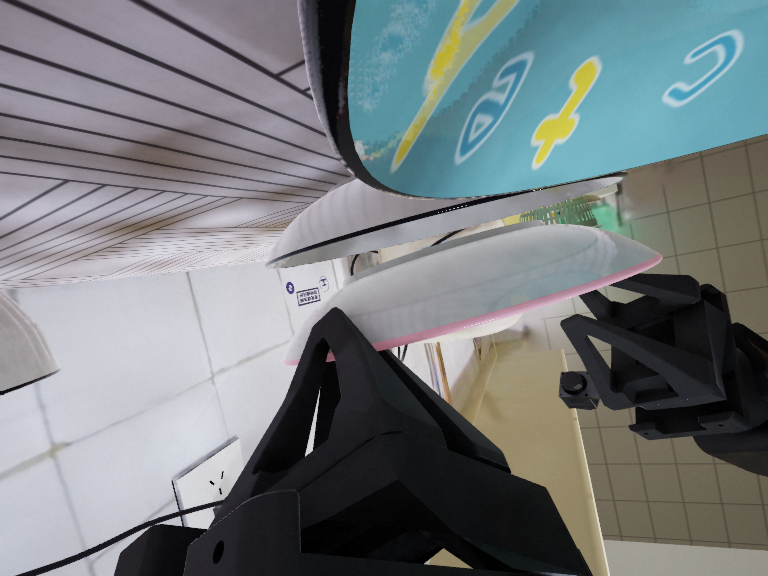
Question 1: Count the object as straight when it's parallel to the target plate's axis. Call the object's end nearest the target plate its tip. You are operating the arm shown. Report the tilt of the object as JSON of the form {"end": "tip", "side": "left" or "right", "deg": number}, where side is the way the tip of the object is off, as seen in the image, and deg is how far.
{"end": "tip", "side": "left", "deg": 3.9}
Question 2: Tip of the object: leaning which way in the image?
Left
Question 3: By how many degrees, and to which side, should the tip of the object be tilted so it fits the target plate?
3.9° to the right
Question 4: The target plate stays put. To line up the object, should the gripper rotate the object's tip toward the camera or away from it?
Rotate the tip 5.6° toward the camera.
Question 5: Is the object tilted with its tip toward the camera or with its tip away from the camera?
It's tilted 5.6° with its tip away from the camera.
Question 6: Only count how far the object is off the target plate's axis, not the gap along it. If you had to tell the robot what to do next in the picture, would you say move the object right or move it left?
I'd say move it right.
